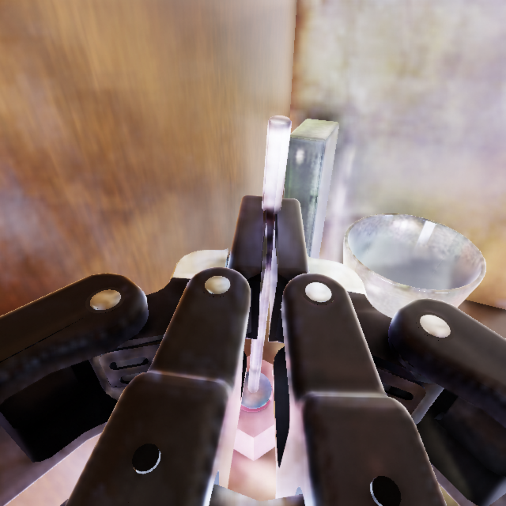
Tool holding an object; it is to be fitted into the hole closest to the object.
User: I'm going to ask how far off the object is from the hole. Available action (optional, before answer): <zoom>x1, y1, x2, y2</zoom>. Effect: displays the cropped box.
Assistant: <zoom>180, 290, 350, 460</zoom>
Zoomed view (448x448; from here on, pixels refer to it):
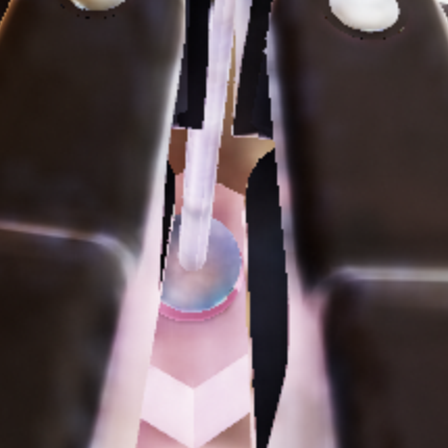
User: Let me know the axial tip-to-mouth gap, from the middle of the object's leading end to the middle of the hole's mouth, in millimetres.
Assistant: 2.1 mm
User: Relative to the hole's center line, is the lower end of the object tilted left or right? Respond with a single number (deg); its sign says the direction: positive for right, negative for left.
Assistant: -3
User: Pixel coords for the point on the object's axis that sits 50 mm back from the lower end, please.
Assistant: (205, 119)
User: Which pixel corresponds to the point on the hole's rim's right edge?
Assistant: (244, 266)
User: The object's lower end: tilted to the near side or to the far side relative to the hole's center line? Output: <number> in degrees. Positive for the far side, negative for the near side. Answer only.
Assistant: +5
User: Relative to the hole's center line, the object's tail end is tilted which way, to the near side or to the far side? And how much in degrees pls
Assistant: Near side, 5°
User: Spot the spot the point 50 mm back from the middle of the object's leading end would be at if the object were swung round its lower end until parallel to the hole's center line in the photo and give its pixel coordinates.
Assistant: (189, 94)
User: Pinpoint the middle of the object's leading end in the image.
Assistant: (191, 262)
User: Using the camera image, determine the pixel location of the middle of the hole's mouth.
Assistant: (190, 267)
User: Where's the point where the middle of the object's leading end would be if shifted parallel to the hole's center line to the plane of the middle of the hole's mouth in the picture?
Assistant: (191, 268)
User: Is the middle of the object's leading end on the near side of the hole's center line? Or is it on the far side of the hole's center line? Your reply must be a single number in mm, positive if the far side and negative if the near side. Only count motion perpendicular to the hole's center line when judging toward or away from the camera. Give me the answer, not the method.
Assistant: -0.1
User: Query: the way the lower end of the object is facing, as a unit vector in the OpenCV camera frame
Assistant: [-0.04, 0.73, 0.68]
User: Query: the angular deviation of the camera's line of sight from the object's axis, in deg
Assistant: 24°
